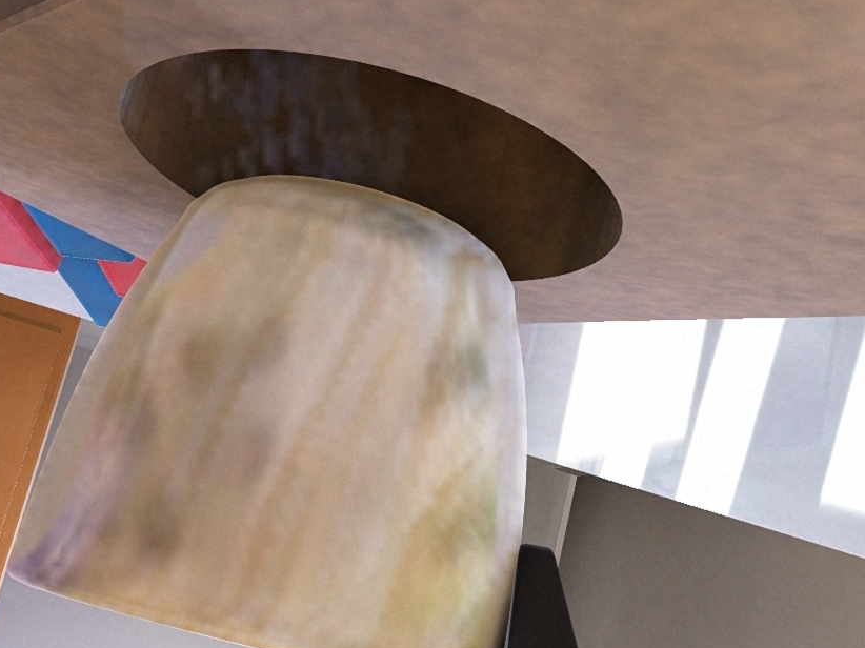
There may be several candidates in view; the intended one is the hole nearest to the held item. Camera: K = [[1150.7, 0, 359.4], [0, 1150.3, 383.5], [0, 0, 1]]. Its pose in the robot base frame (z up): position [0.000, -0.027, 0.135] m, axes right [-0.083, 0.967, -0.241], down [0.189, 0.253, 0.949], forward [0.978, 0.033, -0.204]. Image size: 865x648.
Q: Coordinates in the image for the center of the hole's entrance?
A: [367, 186]
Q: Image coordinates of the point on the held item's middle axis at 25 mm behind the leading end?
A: [306, 424]
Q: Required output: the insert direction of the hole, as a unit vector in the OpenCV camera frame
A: [0.24, -0.95, 0.20]
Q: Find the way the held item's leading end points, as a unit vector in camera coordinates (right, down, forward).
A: [0.24, -0.95, 0.19]
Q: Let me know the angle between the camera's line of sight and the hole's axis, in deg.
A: 68.7
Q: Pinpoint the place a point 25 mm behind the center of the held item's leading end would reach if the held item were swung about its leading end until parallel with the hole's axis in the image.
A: [306, 423]
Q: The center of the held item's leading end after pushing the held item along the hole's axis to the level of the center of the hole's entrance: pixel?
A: [360, 216]
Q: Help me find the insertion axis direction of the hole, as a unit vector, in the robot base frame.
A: [0.00, 0.00, -1.00]
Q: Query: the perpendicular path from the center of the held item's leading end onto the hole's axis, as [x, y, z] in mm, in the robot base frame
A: [-10.5, -0.1, 0.0]
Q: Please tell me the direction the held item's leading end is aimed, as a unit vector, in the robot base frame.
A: [-0.02, 0.00, -1.00]
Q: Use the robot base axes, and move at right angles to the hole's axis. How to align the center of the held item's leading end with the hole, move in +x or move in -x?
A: -x
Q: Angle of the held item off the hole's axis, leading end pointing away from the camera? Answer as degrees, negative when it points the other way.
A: -0.9
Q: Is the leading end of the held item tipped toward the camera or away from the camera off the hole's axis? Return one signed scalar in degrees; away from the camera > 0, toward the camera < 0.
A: -0.9
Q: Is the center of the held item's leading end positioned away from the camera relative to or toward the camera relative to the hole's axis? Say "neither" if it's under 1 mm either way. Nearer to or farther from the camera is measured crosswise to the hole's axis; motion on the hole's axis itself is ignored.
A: Away
